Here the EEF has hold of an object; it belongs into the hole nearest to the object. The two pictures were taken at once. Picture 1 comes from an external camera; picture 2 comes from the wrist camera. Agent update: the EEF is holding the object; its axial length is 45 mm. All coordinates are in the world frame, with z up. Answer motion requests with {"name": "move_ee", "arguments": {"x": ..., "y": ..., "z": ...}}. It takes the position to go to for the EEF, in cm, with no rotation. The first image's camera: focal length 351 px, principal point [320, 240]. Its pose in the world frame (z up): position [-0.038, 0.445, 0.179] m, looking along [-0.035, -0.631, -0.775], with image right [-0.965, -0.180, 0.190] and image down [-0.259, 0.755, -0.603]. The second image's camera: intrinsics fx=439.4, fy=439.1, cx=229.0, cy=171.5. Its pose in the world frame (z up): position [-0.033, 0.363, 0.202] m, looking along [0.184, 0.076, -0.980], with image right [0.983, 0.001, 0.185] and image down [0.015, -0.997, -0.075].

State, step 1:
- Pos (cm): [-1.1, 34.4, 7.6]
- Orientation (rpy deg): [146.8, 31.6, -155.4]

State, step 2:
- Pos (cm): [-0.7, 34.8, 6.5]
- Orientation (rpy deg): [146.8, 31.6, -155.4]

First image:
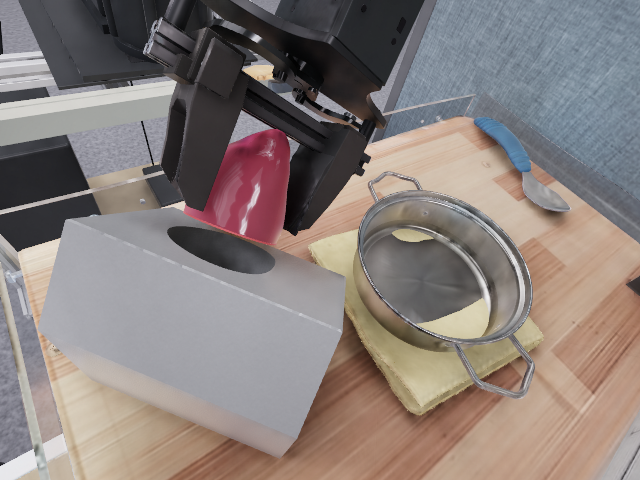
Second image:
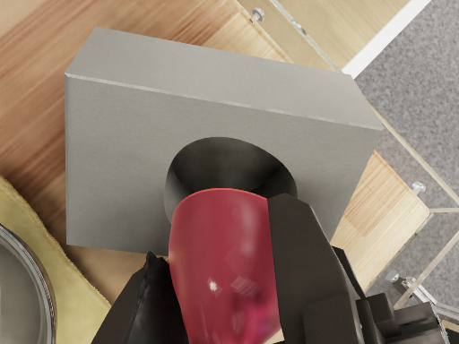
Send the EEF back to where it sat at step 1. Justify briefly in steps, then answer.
Now at [-0.7, 34.8, 6.5]
Move by [-0.4, -0.4, 1.1]
x: -0.7 - 0.4 = -1.1
y: 34.8 - 0.4 = 34.4
z: 6.5 + 1.1 = 7.6
Final answer: {"name": "move_ee", "arguments": {"x": -1.1, "y": 34.4, "z": 7.6}}
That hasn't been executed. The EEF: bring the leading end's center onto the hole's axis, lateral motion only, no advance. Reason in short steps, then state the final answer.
Now at [-0.7, 34.8, 6.5]
Move by [-0.2, 0.8, 0.6]
x: -0.7 - 0.2 = -0.9
y: 34.8 + 0.8 = 35.6
z: 6.5 + 0.6 = 7.1
Final answer: {"name": "move_ee", "arguments": {"x": -0.9, "y": 35.6, "z": 7.1}}
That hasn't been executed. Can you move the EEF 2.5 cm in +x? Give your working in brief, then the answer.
Now at [-0.7, 34.8, 6.5]
Move by [2.5, 0.0, 0.0]
x: -0.7 + 2.5 = 1.8
y: 34.8 + 0.0 = 34.8
z: 6.5 + 0.0 = 6.5
Final answer: {"name": "move_ee", "arguments": {"x": 1.8, "y": 34.8, "z": 6.5}}
